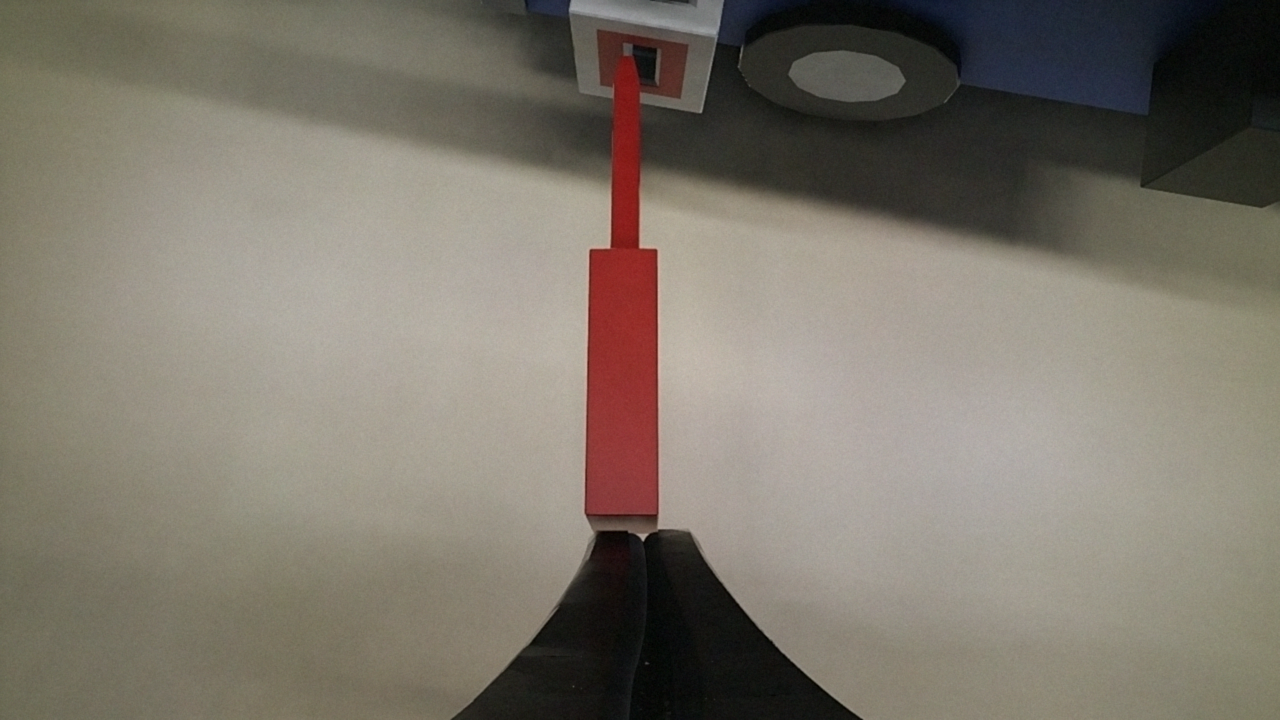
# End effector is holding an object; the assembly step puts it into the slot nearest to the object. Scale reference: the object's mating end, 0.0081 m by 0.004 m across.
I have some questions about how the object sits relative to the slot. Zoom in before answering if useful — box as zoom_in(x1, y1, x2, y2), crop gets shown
zoom_in(460, 0, 720, 260)
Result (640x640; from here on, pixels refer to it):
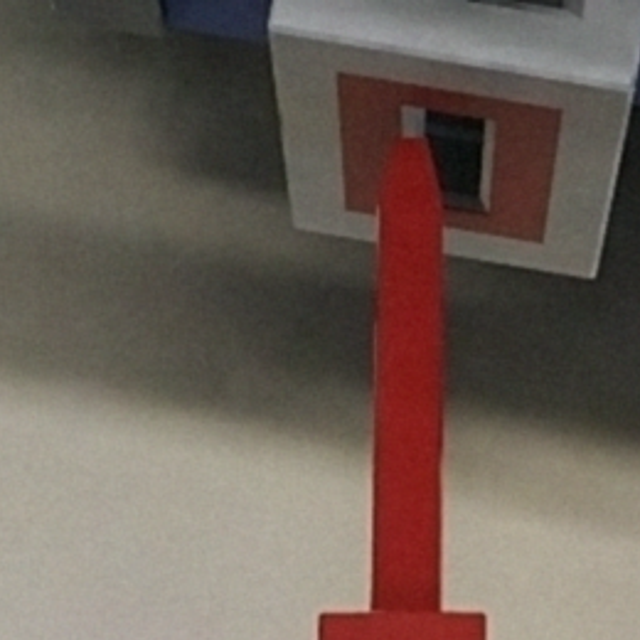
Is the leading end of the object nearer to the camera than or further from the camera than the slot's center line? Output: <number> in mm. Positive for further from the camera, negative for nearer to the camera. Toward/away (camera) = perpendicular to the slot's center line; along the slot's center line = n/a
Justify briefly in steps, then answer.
Leading end at [411, 162], slot at [446, 160]
Gap along the axis ≈ 2.0 mm
Pushed straight in, it lands at [417, 131]
Its miss has a component of 22.8 px nearer to the camera
Scale that way ≈ 6.43 px/mm
Offset = 22.8 / 6.43 = 3.5 mm
=> -3.5
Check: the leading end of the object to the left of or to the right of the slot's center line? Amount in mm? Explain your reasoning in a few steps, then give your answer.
Leading end at [411, 162], slot at [446, 160]
Gap along the axis ≈ 2.0 mm
Pushed straight in, it lands at [417, 131]
Its miss has a component of 34.1 px to the left
Scale that way ≈ 15.57 px/mm
Offset = 34.1 / 15.57 = 2.2 mm
=> 2.2 mm left
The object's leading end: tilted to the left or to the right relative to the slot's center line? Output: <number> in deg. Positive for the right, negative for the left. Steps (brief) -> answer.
Leading end at [411, 162]
30 mm back along its center line: [409, 596]
If it were straight, that would be at [326, 618]
The difference has a component of 76.1 px to the right
At about 16.44 px/mm, that's 76.1 / 16.44 = 4.6 mm
Its tail end leans asin(4.6 / 30) = 9° that way, so its leading end points to the left
=> -9
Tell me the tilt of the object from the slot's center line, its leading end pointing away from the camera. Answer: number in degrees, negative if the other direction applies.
12
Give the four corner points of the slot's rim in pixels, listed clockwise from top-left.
[409, 109], [488, 123], [480, 207], [408, 194]
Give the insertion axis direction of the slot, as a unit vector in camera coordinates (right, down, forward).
[0.17, -0.98, 0.11]
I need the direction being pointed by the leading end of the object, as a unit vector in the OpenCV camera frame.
[0.00, -0.96, 0.30]
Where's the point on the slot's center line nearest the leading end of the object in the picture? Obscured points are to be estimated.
[441, 190]
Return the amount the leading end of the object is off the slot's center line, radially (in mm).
4.2
